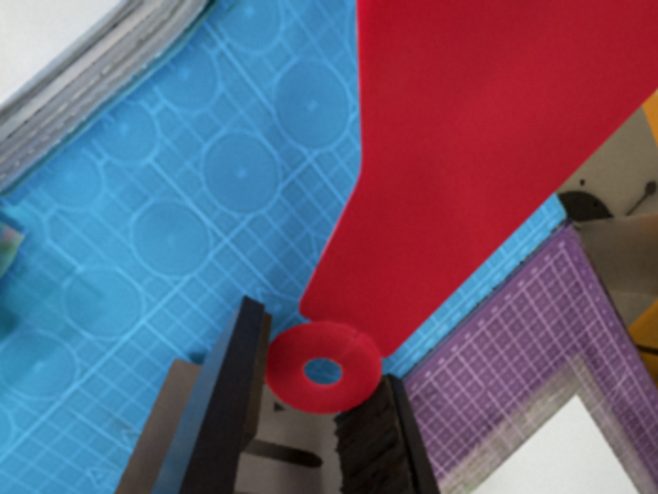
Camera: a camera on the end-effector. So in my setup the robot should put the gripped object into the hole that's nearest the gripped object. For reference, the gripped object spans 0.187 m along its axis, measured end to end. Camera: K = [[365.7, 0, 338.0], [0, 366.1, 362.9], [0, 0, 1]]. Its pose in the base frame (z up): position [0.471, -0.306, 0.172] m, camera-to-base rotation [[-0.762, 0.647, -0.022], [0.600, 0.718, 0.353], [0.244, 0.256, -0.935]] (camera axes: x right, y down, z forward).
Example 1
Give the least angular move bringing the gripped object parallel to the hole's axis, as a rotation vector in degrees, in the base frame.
[-1, 3, 1]

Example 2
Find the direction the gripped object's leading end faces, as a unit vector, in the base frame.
[0.80, 0.44, -0.41]

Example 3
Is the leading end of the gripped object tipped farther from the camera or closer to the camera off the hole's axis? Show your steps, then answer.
If it were straight, the gripped object would be seen about 46° from end-on
It's seen about 49° from end-on
Its back end leans 49 - 46 = 3° farther from the camera, so its leading end points closer to the camera
Answer: Closer

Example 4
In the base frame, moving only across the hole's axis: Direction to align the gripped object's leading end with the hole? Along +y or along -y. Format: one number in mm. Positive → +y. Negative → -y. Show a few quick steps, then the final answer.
Move right ≈ -0.8 mm, along [-0.33, 0.89, 0.32]
Move farther from the camera ≈ -2.2 mm, along [-0.55, 0.09, -0.83]
y: -0.8 × 0.89 + -2.2 × 0.09 = -0.9 mm
Answer: -0.9

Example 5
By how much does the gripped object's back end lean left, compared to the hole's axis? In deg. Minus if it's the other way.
0

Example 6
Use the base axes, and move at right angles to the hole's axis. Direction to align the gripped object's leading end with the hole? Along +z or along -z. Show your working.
Move right ≈ -0.8 mm, along [-0.33, 0.89, 0.32]
Move farther from the camera ≈ -2.2 mm, along [-0.55, 0.09, -0.83]
z: -0.8 × 0.32 + -2.2 × -0.83 = 1.6 mm
Answer: +z
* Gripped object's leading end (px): (300, 410)
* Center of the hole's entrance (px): (274, 451)
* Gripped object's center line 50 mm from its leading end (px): (372, 291)
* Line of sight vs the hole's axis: 39°
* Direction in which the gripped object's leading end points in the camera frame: [-0.45, 0.73, 0.52]
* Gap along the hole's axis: 23.3 mm
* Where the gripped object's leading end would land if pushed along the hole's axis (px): (278, 448)
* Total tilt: 3°
